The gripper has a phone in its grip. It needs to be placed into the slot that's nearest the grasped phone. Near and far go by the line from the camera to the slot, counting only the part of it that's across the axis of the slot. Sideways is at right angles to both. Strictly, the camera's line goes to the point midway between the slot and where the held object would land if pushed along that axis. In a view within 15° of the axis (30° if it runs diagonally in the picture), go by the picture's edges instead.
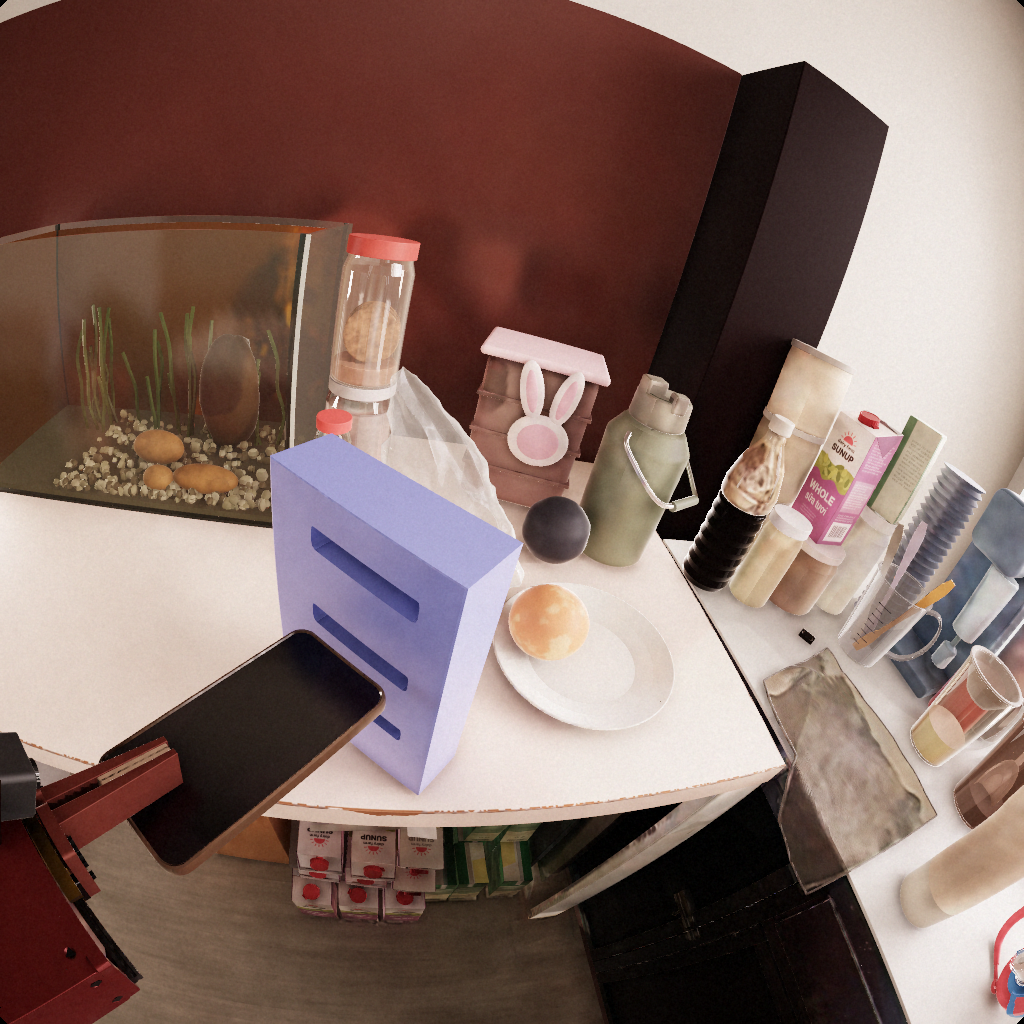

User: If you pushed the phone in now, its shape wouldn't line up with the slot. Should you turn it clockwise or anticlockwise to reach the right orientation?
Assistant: Turn it clockwise.

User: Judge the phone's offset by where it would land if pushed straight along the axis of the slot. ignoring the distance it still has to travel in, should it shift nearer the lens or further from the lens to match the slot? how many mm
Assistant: further from the lens, 4.6 mm

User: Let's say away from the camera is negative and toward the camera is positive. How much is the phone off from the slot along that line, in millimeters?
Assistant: +4.6 mm

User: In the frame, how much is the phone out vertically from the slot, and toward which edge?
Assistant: 3.3 mm, toward the bottom edge

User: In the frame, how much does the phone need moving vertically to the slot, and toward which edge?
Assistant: 3.3 mm, toward the top edge

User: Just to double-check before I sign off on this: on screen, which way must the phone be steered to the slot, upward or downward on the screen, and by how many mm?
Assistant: Upward, 3.3 mm
